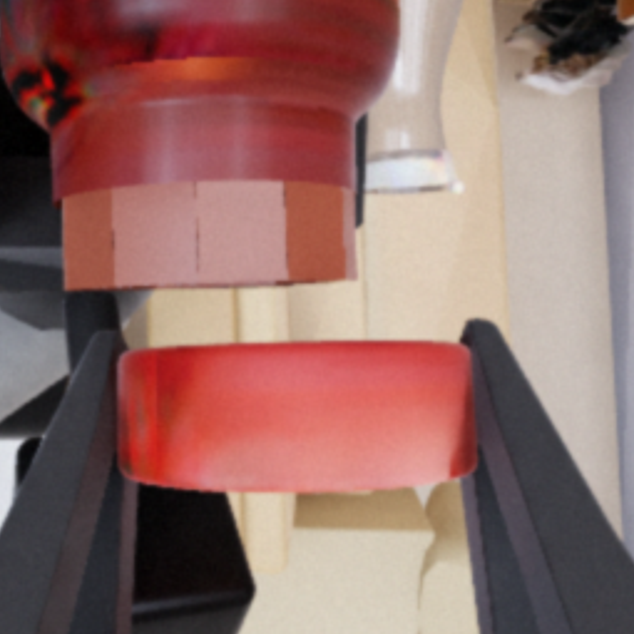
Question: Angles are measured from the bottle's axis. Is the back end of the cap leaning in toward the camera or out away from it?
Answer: toward
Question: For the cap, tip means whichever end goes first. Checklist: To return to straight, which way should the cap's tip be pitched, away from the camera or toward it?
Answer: The tip should be pitched 6° toward the camera.
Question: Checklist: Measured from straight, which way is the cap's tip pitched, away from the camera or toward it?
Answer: The tip is pitched 6° away from the camera.
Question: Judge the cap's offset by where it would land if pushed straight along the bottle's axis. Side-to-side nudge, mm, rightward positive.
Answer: -11 mm
